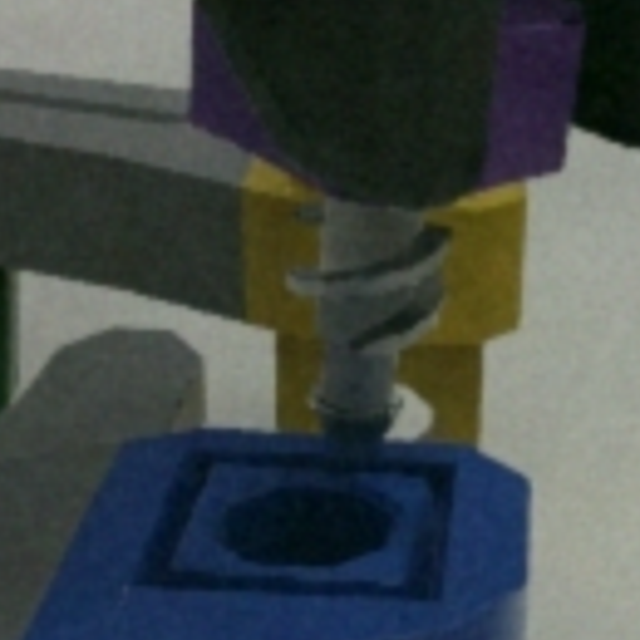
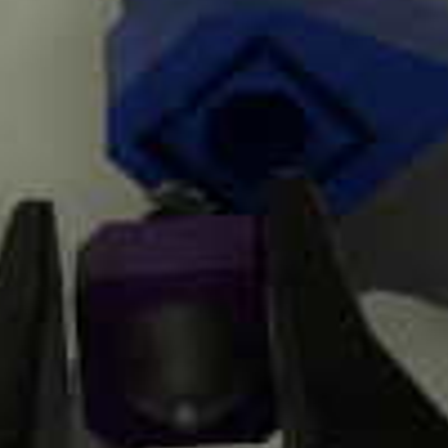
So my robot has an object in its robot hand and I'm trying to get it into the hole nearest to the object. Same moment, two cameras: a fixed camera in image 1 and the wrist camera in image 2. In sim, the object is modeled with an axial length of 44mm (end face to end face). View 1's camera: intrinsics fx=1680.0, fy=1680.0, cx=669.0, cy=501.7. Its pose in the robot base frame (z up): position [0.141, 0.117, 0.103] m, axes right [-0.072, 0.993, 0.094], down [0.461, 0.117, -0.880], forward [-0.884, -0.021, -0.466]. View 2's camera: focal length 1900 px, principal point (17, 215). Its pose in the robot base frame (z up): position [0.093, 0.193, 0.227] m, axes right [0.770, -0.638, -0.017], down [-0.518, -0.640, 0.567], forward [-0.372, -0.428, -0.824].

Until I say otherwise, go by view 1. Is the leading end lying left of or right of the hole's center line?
Right
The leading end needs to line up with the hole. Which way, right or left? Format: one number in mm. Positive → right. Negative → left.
-3.5
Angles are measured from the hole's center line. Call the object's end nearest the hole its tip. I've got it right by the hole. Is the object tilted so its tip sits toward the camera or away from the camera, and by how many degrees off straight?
Tip away from the camera, 3°
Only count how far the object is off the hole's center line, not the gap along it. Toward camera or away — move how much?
10.8 mm toward the camera.
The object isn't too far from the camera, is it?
Yes, it is.
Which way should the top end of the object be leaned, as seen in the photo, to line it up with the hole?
Left
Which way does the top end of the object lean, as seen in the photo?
Right
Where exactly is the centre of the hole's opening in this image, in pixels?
(304, 518)
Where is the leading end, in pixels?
(353, 430)
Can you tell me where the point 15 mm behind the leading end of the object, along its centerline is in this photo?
(370, 249)
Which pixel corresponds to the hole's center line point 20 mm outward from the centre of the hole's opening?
(302, 251)
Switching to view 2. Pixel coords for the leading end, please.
(175, 196)
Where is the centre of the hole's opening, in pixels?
(258, 140)
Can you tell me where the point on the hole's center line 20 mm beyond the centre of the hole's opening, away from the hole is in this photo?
(275, 242)
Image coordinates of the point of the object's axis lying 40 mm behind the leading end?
(186, 397)
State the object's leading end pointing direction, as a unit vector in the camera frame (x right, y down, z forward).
[0.04, -0.49, 0.87]
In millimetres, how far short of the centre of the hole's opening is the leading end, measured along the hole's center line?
1.7 mm
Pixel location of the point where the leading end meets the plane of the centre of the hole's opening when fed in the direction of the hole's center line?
(174, 188)
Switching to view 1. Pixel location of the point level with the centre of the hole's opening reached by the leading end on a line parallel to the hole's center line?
(353, 450)
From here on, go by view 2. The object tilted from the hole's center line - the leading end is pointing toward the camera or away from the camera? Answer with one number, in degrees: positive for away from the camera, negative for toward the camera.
+5
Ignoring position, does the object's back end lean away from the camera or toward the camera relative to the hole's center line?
Toward
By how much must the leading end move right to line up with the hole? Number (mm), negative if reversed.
+10.2
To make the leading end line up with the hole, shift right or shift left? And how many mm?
Right, 10.2 mm
